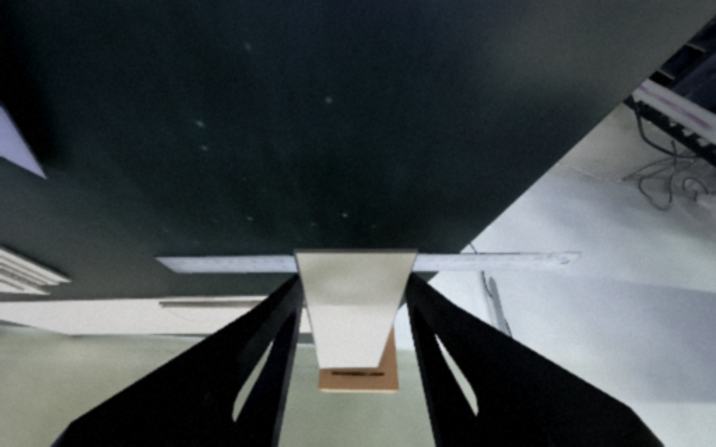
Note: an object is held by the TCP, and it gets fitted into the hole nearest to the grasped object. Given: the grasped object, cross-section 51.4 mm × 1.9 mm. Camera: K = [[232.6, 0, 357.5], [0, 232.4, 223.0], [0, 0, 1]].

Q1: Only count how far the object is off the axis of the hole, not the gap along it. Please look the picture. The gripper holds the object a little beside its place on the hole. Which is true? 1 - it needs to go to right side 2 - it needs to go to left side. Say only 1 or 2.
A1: 1
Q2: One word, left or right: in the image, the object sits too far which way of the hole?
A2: left
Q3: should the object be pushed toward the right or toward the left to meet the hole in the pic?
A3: toward the right
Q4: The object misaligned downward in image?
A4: No
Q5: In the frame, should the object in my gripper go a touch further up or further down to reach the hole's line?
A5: down
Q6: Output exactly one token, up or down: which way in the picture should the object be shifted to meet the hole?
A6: down
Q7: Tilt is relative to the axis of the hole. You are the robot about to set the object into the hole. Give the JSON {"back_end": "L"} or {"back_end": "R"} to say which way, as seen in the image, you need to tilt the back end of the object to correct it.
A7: {"back_end": "L"}
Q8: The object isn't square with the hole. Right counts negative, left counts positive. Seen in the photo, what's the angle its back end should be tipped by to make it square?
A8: 3°
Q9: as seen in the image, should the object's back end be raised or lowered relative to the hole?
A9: it should be lowered.
